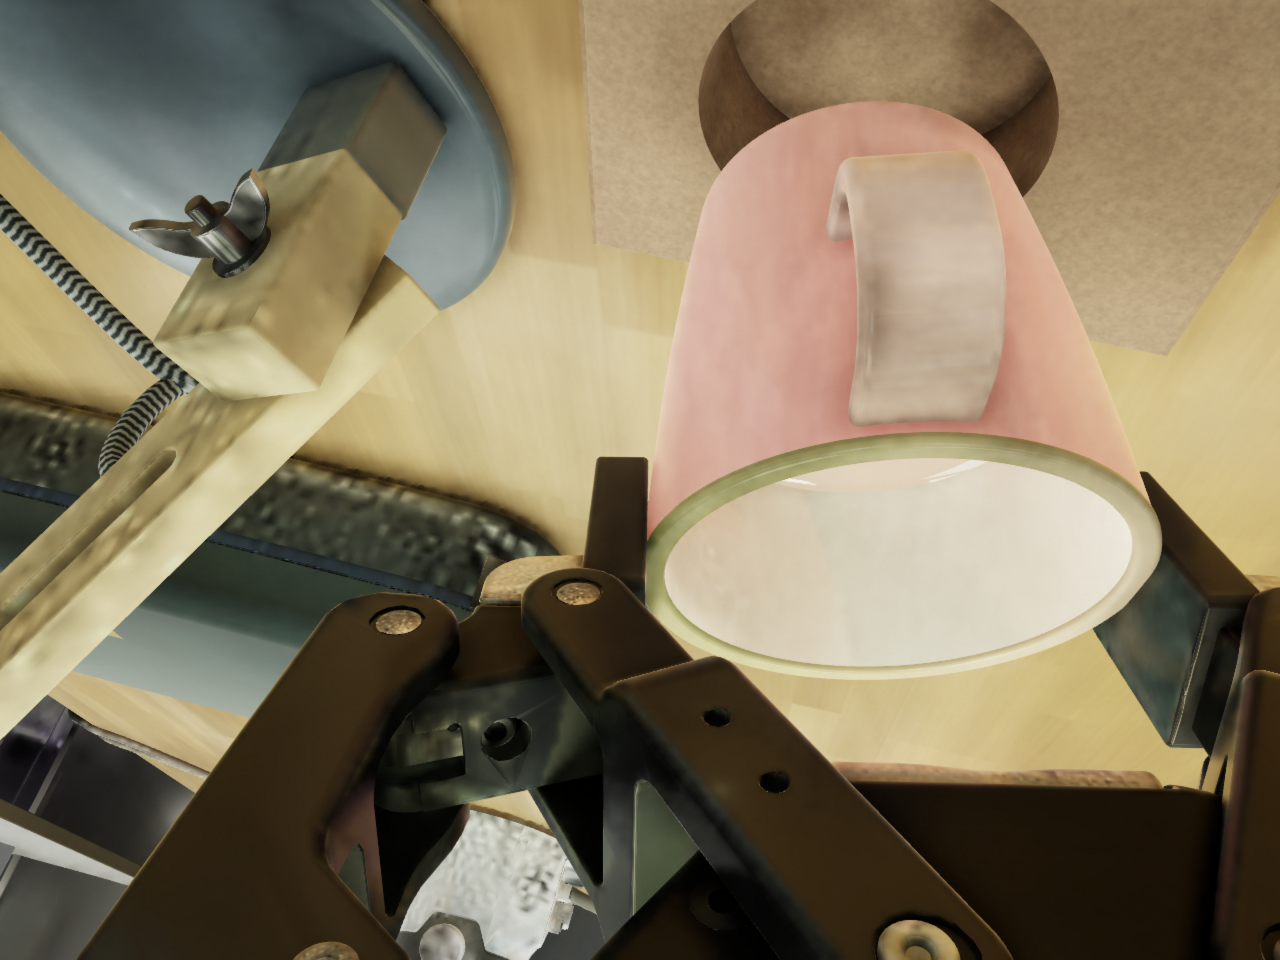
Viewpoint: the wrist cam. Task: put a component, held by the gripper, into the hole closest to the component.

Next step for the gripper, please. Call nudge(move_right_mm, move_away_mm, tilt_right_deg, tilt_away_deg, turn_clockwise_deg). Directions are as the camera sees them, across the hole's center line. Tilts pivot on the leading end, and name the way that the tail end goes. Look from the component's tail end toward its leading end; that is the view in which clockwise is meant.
nudge(-0.4, -0.5, -13, 3, 0)
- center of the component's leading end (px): (852, 220)
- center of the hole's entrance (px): (870, 126)
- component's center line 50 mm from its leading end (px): (879, 479)
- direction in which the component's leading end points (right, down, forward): [0.03, -0.85, 0.53]
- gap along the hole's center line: 21.4 mm
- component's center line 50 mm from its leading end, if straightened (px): (796, 479)
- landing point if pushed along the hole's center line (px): (872, 128)
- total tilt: 13.3°
